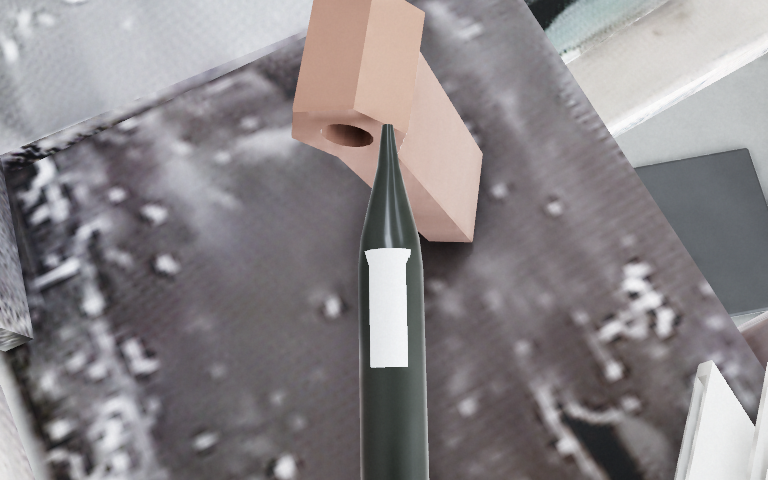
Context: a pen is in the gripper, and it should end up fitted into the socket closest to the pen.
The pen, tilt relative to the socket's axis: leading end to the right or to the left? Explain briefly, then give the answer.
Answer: Leading end at (387, 125)
30 mm back along its center line: (391, 344)
If it were straight, that would be at (354, 339)
The difference has a component of 38.5 px to the right
At about 7.71 px/mm, that's 38.5 / 7.71 = 5.0 mm
Its back end leans asin(5.0 / 30) = 10° that way, so its leading end points to the left
Answer: Left
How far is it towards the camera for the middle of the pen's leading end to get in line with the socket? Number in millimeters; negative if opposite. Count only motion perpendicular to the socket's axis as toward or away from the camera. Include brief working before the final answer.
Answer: Leading end at (387, 125), socket at (347, 135)
Gap along the axis ≈ 1.4 mm
Pushed straight in, it lands at (388, 116)
Its miss has a component of 25.8 px nearer to the camera
Scale that way ≈ 2.84 px/mm
Offset = 25.8 / 2.84 = 9.1 mm
Answer: -9.1
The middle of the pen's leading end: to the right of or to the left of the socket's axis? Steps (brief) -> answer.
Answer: Leading end at (387, 125), socket at (347, 135)
Gap along the axis ≈ 1.4 mm
Pushed straight in, it lands at (388, 116)
Its miss has a component of 38.2 px to the right
Scale that way ≈ 6.92 px/mm
Offset = 38.2 / 6.92 = 5.5 mm
Answer: Right
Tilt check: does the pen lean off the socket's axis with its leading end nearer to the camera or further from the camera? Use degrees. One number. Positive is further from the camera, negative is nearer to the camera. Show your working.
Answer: If it were straight, the pen would be seen about 66° from end-on
It's seen about 71° from end-on
Its back end leans 71 - 66 = 5° further from the camera, so its leading end points nearer to the camera
Answer: -5
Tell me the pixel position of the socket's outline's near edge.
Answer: (348, 124)
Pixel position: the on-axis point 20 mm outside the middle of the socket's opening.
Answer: (325, 263)
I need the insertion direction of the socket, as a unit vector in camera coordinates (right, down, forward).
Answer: [0.14, -0.95, 0.27]
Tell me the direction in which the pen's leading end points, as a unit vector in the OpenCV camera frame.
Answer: [-0.02, -0.98, 0.18]
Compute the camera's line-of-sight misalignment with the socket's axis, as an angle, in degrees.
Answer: 67°
